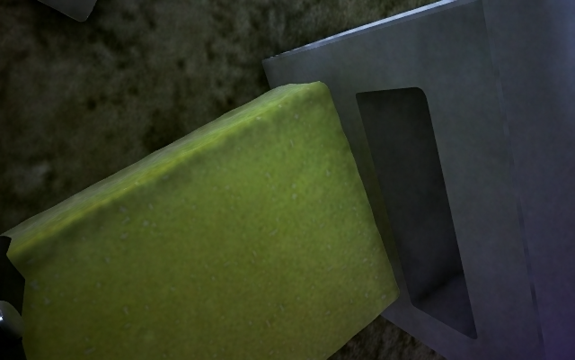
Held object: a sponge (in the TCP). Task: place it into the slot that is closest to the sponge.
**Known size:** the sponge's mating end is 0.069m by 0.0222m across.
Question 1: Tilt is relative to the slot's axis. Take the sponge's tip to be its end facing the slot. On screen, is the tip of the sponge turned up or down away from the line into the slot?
up
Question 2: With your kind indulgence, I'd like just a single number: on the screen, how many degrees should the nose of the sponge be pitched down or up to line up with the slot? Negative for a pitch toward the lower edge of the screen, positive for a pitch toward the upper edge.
-7°
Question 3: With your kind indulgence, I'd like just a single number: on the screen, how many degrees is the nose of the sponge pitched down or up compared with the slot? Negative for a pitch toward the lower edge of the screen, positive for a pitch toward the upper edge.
+7°
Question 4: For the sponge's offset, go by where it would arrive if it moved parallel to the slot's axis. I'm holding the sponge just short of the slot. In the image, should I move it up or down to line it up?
down
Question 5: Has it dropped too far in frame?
No
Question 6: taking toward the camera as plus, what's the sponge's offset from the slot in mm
-4.0 mm
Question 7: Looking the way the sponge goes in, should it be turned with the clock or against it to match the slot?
Against it
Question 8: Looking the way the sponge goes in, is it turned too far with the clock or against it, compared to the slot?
With it
